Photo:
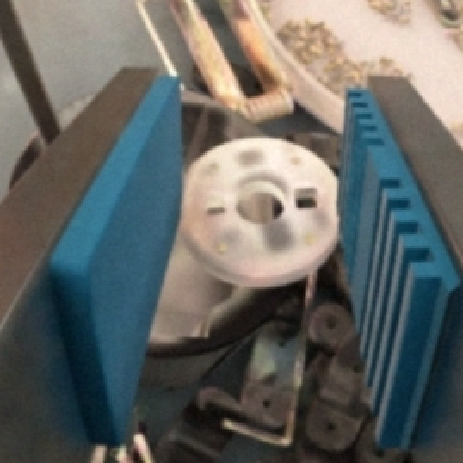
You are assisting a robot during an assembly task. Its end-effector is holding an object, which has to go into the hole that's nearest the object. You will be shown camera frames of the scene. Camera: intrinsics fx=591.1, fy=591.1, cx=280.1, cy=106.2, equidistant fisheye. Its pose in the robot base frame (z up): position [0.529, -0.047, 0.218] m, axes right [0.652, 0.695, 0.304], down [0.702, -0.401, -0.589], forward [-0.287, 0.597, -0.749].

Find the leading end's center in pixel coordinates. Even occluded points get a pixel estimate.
(259, 212)
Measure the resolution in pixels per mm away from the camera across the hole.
5.4
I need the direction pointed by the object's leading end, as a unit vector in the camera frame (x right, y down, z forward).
[-0.04, 0.68, 0.74]
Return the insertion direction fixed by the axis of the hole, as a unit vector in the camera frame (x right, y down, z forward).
[-0.30, 0.59, 0.75]
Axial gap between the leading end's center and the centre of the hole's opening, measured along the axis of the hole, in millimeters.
8.2 mm
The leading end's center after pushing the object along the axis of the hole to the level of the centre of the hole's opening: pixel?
(246, 234)
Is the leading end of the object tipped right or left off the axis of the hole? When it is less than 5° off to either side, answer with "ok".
right
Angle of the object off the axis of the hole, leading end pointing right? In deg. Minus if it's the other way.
16.0
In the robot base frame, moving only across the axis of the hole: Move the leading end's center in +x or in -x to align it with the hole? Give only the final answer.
-x
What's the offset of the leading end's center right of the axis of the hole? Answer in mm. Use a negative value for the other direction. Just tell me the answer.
14.6
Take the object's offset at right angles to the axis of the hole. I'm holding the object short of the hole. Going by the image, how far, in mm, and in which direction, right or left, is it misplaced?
14.6 mm, right
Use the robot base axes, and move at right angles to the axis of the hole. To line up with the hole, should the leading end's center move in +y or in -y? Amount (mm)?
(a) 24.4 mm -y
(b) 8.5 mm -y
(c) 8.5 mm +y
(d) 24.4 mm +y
b
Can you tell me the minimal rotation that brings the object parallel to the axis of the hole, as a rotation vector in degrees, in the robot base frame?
[-8, 14, 0]
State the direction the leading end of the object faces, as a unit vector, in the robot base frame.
[0.24, 0.14, -0.96]
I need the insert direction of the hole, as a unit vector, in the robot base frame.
[0.00, 0.00, -1.00]
